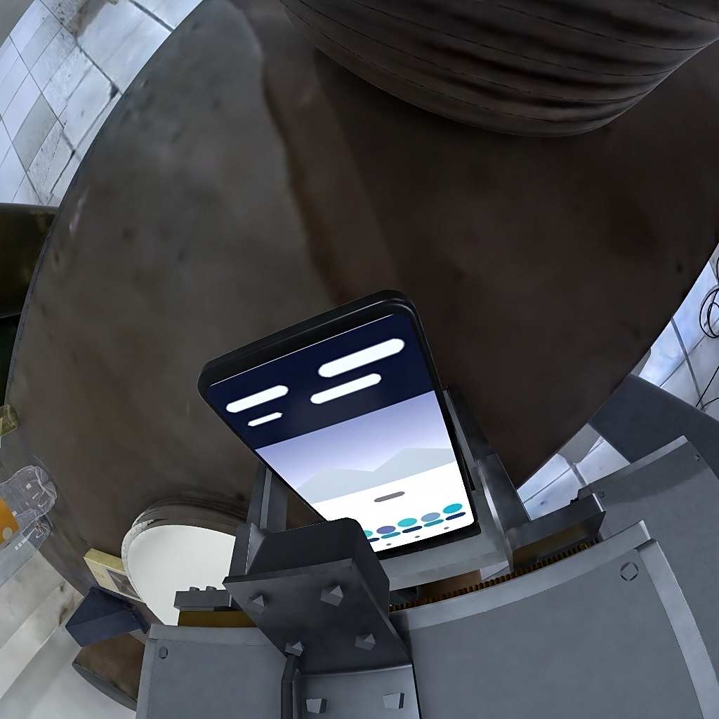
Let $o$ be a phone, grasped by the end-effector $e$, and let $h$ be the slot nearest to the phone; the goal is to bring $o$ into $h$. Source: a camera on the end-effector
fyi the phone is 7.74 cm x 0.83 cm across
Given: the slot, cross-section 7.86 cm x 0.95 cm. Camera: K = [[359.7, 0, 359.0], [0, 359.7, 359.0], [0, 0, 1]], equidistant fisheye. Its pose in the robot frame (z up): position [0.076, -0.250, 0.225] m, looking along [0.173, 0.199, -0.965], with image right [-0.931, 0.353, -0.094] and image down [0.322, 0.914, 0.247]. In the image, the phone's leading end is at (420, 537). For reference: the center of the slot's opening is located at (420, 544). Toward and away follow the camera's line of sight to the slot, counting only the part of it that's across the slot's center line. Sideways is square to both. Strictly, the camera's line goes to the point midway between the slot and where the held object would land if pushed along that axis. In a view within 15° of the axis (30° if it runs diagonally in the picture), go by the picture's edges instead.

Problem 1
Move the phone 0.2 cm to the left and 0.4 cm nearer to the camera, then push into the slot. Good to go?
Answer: Not yet. Swing the phone's rear end 3.4° further from the camera, pivoting on its leading end. Then make that move, and slide it straight in.
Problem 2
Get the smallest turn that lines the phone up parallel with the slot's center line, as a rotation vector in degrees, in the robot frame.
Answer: [4, 0, 0]
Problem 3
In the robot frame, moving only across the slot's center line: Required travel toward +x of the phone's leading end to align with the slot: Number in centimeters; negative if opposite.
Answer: 0.1
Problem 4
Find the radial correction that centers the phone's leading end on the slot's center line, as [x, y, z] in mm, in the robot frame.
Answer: [0.9, 1.5, 3.8]
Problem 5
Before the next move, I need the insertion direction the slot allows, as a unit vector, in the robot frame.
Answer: [0.00, 0.93, -0.38]
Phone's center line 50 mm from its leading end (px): (399, 506)
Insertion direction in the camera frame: [0.36, 0.75, 0.55]
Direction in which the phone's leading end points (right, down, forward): [0.36, 0.72, 0.60]
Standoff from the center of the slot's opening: 0.3 cm
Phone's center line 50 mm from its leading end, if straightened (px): (398, 501)
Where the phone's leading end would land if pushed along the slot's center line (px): (421, 538)
